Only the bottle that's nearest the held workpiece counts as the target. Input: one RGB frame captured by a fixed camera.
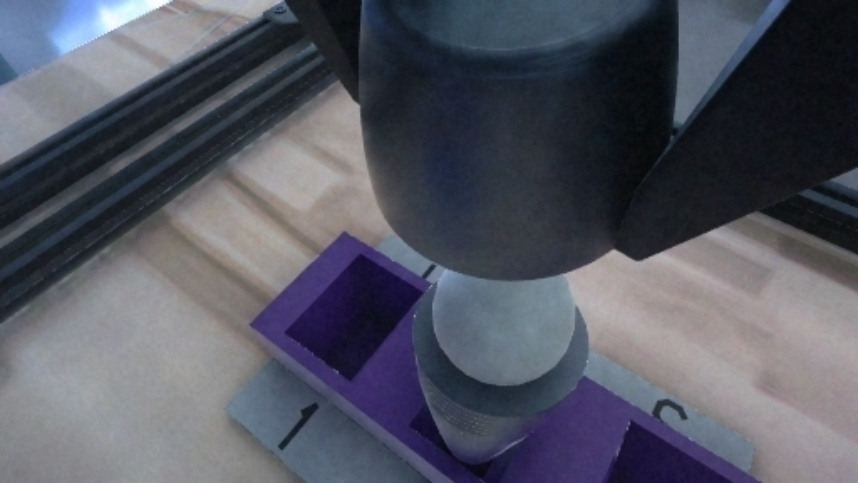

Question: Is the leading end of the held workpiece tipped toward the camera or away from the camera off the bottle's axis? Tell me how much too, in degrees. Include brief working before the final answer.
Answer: Leading end at (509, 150)
20 mm back along its center line: (511, 47)
If it were straight, that would be at (526, 31)
The difference has a component of 15.6 px toward the camera
At about 4.54 px/mm, that's 15.6 / 4.54 = 3.4 mm
Its rear end leans asin(3.4 / 20) = 10° that way, so its leading end points away from the camera
Final answer: Away, 10°

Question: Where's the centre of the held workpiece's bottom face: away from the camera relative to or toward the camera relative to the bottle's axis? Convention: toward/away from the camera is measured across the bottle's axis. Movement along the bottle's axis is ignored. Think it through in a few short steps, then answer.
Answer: Leading end at (509, 150), bottle at (509, 273)
Gap along the axis ≈ 33.1 mm
Pushed straight on, it lands at (492, 265)
Its miss has a component of 5.0 px away from the camera
Scale that way ≈ 3.91 px/mm
Offset = 5.0 / 3.91 = 1.3 mm
Final answer: Away
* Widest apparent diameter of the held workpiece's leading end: 291 px
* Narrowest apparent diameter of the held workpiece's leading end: 231 px
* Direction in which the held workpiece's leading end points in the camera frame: [0.13, 0.46, 0.88]
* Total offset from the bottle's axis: 4.2 mm
